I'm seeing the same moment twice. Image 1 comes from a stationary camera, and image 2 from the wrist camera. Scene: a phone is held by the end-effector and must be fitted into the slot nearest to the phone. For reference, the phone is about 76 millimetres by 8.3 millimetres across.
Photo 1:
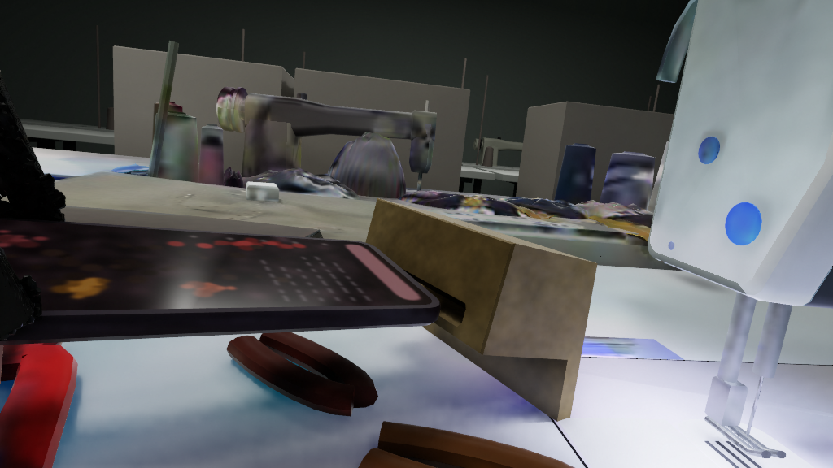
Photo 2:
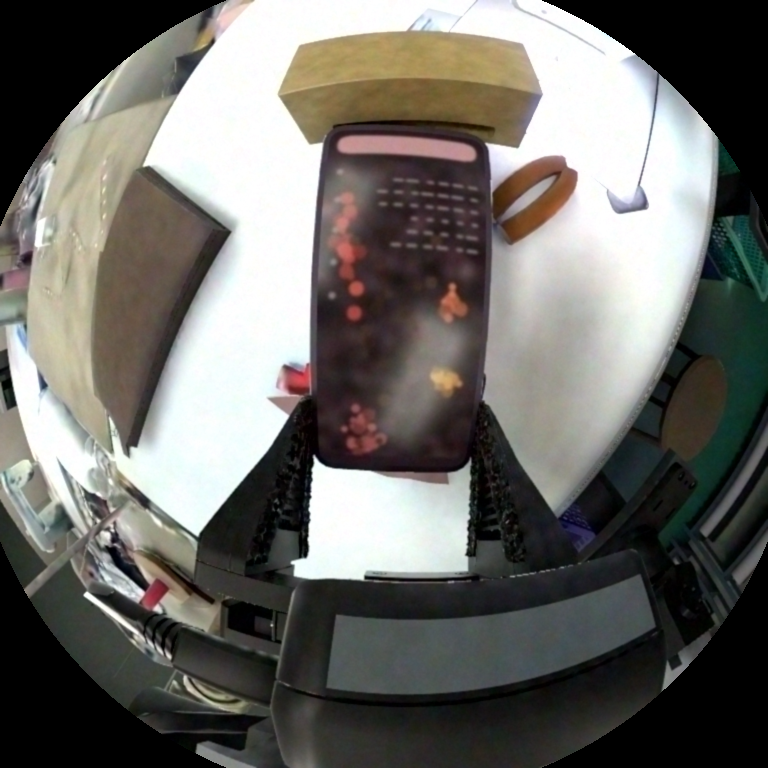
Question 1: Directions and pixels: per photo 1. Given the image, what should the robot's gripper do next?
Tilt the phone's rear end 7° up in the image, pivoting on its leading end. Twist it 7° counterclockwise, as seen from its rear end. Move the phone 3.2 mm down in the image and 1.7 mm toward the camera. Then guide it straight in.
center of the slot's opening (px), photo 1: [412, 286]
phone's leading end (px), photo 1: [403, 277]
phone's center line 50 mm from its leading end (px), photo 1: [295, 275]
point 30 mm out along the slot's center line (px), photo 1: [353, 277]
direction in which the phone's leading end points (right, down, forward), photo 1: [0.84, 0.07, 0.54]
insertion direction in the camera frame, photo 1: [0.81, 0.18, 0.55]
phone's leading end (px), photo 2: [407, 128]
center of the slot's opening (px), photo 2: [413, 126]
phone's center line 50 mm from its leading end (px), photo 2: [404, 220]
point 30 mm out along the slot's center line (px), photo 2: [411, 171]
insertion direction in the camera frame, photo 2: [0.06, -0.99, -0.13]
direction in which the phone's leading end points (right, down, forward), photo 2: [0.04, -0.97, -0.25]
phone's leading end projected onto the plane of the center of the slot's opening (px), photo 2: [407, 122]
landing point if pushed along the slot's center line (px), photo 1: [411, 279]
